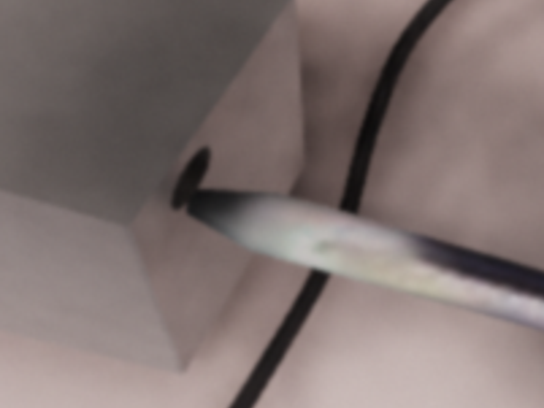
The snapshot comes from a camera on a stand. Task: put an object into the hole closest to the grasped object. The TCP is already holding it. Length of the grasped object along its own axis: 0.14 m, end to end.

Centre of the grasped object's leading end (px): [194, 201]
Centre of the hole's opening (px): [191, 178]
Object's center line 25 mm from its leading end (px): [365, 249]
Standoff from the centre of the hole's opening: 1.0 mm
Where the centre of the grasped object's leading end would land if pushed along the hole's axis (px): [186, 198]
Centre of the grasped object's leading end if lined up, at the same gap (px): [199, 180]
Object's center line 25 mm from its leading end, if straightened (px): [367, 254]
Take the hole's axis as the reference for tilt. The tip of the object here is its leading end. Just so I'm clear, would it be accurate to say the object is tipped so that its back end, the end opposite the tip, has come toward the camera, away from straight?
Yes
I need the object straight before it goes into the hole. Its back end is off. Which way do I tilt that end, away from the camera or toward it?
Away from the camera.
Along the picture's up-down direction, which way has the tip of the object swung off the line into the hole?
Downward
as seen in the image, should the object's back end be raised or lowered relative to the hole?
it should be lowered.
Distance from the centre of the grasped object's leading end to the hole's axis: 3.3 mm
